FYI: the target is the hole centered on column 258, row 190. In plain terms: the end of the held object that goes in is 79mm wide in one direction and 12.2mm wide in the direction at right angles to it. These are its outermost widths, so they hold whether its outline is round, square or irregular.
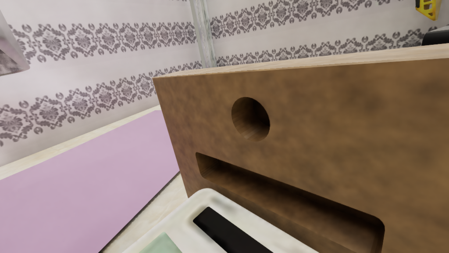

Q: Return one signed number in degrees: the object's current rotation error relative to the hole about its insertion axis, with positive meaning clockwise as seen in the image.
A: -2
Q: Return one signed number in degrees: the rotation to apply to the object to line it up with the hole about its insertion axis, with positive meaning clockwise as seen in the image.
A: 2
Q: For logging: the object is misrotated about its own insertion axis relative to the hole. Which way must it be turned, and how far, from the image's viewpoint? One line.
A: clockwise 2 degrees
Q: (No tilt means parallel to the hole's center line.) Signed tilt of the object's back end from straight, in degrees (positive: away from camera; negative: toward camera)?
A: +7°
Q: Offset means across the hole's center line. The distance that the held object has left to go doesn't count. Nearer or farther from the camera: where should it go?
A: nearer
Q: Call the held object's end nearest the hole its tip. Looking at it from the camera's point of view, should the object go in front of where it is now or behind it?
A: front
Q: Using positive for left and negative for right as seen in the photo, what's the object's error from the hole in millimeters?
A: -10 mm
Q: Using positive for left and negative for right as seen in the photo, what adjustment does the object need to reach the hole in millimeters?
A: +10 mm
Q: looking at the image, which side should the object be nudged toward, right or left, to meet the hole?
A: left
